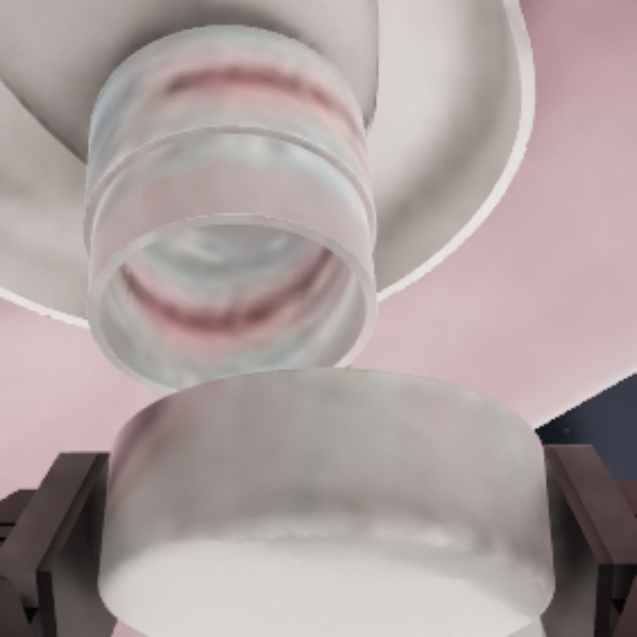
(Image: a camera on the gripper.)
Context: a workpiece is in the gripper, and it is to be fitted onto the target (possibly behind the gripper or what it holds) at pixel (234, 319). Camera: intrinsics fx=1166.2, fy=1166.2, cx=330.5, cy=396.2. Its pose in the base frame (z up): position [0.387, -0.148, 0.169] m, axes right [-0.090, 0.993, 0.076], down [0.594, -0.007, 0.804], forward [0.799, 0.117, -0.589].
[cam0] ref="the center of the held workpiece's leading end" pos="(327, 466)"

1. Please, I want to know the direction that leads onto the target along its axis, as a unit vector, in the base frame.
[0.00, 0.00, -1.00]
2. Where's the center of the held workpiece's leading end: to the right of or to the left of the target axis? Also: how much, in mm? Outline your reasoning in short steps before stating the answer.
Leading end at (327, 466), target at (234, 319)
Gap along the axis ≈ 36.7 mm
Pushed straight on, it lands at (308, 259)
Its miss has a component of 78.0 px to the right
Scale that way ≈ 6.55 px/mm
Offset = 78.0 / 6.55 = 11.9 mm
=> Right, 11.9 mm
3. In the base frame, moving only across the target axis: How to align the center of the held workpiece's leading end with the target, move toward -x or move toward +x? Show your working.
Move to the right ≈ -11.9 mm, along [-0.09, 1.00, 0.00]
Move away from the viewer ≈ 12.9 mm, along [1.00, 0.09, 0.00]
x: -11.9 × -0.09 + 12.9 × 1.0 = 14.0 mm
=> +x
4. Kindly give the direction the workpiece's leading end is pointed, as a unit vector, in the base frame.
[-0.17, 0.06, -0.98]
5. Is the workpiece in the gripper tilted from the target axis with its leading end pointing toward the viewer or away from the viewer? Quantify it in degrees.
Toward, 10°
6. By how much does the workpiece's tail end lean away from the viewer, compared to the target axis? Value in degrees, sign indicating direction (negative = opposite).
10
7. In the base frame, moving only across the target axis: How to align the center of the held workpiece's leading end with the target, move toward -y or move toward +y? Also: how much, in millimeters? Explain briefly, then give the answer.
Move to the right ≈ -11.9 mm, along [-0.09, 1.00, 0.00]
Move away from the viewer ≈ 12.9 mm, along [1.00, 0.09, 0.00]
y: -11.9 × 1.0 + 12.9 × 0.09 = -10.7 mm
=> -y, 10.7 mm
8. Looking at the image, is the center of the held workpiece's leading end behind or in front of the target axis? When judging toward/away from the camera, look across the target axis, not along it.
In front
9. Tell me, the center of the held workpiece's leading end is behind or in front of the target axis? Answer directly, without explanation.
In front
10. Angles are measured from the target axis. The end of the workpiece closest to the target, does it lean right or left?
It leans right.
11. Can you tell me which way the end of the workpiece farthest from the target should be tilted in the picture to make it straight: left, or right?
Right
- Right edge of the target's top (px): (379, 311)
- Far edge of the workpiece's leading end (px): (327, 539)
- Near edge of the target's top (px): (223, 214)
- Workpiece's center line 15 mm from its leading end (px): (326, 577)
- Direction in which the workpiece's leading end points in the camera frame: [0.00, -0.89, 0.45]
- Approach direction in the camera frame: [-0.08, -0.80, 0.59]
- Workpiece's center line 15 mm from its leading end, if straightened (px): (336, 569)
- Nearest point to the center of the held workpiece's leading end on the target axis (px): (241, 522)
